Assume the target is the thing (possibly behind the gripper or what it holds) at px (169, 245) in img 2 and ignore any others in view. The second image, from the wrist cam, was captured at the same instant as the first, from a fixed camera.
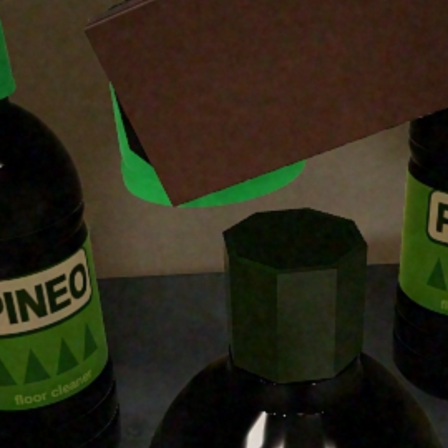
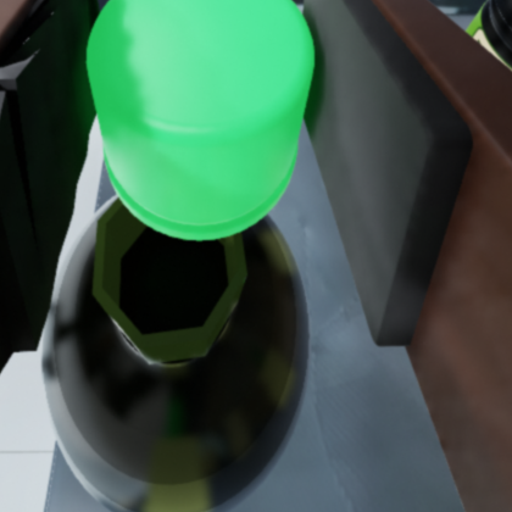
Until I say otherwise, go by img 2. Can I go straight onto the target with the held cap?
Not yet. Swing the held cap's upper end 3.4 degrees closer to the camera, pivoting on its lower end. Move the held cap 5.6 mm left and 12.1 mm closer to the camera. Then guide it straight on.
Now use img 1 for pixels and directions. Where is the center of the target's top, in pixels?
[292, 238]
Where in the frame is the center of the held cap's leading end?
[214, 167]
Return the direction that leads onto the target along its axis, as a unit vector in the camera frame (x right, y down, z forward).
[0.04, 0.85, 0.53]
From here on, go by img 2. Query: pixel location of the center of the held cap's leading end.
[200, 134]
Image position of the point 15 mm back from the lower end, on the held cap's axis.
[200, 79]
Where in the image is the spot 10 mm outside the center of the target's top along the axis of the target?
[167, 224]
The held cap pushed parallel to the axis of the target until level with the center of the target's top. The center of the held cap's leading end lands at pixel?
[200, 164]
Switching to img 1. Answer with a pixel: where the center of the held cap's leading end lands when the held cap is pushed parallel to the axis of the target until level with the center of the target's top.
[218, 229]
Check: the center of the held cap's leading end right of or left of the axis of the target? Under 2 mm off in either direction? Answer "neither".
left
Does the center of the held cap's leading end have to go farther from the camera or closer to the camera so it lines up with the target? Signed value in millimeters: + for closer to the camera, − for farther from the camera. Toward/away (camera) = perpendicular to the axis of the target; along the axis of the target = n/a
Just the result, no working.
4.4
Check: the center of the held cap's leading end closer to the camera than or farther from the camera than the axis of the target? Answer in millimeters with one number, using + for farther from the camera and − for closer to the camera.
4.4
